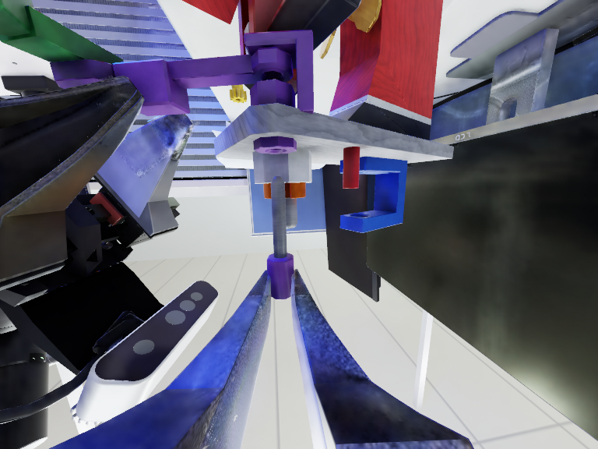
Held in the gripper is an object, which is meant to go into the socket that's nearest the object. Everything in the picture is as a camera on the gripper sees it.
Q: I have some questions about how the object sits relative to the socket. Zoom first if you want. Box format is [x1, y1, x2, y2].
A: [210, 140, 320, 250]
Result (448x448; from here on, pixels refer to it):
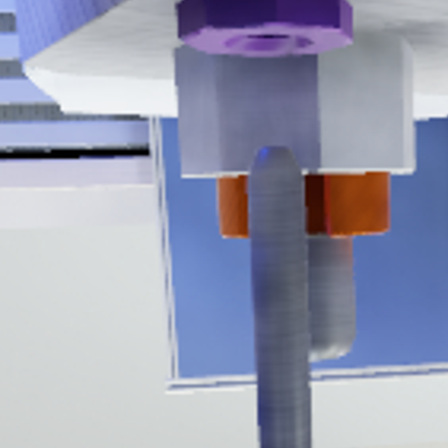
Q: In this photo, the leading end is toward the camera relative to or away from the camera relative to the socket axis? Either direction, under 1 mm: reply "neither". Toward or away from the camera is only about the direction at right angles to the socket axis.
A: away
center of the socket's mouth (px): x=267, y=42
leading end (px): x=274, y=146
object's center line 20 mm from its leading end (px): x=280, y=310
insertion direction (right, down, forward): [-0.03, -0.98, -0.20]
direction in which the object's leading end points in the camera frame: [-0.02, -0.98, -0.19]
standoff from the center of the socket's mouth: 11.0 mm
